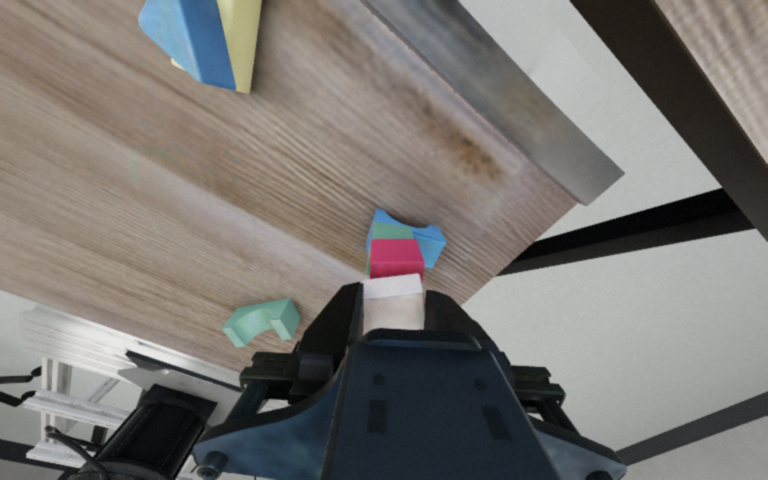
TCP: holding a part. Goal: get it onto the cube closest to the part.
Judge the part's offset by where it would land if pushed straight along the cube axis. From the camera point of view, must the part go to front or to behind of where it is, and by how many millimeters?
To front, 4.5 mm
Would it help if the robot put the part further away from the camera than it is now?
No
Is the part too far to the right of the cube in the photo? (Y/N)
N
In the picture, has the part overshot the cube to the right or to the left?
It has overshot to the left.
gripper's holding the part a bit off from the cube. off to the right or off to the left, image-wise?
to the left
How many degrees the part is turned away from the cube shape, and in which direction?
10° counterclockwise
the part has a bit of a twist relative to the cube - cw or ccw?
ccw
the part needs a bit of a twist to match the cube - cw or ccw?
cw
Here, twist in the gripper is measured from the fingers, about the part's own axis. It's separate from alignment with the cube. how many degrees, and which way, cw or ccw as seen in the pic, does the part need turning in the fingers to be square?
12° cw
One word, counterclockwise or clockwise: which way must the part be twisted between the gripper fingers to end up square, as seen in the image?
clockwise
